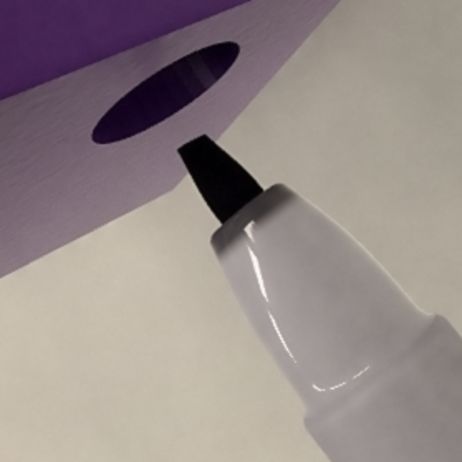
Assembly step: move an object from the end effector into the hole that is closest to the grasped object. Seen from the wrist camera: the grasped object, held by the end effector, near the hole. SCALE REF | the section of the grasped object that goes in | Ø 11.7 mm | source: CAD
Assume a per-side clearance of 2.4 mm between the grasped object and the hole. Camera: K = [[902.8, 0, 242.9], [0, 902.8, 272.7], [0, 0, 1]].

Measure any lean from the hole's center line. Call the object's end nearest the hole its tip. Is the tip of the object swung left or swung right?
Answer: It's swung left.
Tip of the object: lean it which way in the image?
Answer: Right
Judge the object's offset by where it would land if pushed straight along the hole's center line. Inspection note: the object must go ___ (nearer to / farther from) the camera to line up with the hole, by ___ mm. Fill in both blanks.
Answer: Farther from, 2.4 mm
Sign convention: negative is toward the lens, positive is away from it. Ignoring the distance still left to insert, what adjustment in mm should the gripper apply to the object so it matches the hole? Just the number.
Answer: 2.4
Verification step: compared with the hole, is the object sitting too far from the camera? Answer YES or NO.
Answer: NO
